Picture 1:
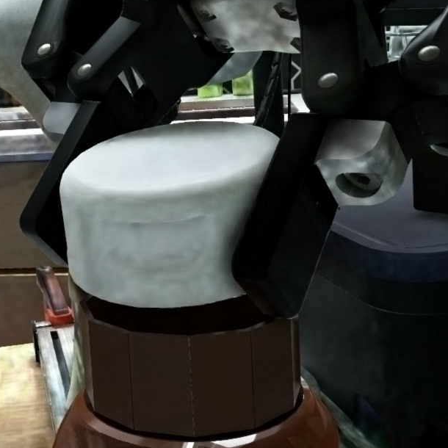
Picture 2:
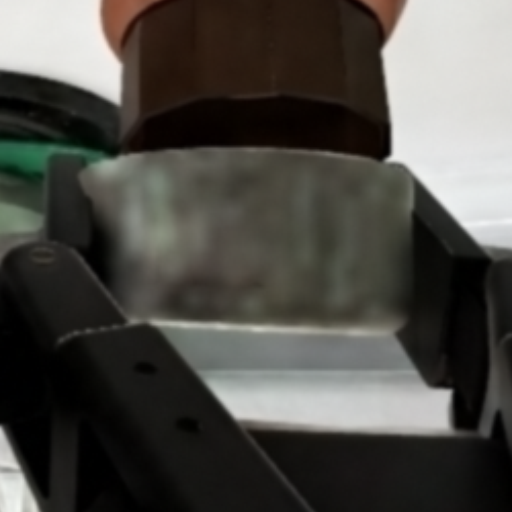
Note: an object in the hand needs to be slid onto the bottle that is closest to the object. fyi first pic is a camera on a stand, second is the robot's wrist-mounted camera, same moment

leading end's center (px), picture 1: [185, 249]
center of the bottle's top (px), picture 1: [186, 298]
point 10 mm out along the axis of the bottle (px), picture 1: [184, 254]
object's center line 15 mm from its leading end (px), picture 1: [176, 189]
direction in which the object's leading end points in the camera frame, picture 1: [0.18, 0.94, 0.29]
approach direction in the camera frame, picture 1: [0.07, 0.99, 0.13]
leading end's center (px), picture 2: [237, 179]
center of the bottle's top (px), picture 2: [252, 150]
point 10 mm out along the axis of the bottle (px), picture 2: [254, 202]
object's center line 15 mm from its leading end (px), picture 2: [239, 270]
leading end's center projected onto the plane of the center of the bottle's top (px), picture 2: [235, 132]
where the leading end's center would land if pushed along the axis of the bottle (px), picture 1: [187, 287]
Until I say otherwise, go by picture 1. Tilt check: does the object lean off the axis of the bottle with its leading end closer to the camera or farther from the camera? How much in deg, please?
11° farther
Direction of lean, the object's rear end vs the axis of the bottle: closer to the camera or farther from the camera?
closer
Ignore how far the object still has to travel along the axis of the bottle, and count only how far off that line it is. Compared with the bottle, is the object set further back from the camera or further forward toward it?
Further back
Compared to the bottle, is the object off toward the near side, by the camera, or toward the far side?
Toward the far side, 8.3 mm.
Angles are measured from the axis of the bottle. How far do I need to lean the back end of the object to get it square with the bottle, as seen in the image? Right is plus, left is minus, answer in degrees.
5°
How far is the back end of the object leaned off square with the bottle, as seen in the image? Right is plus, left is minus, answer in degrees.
-5°
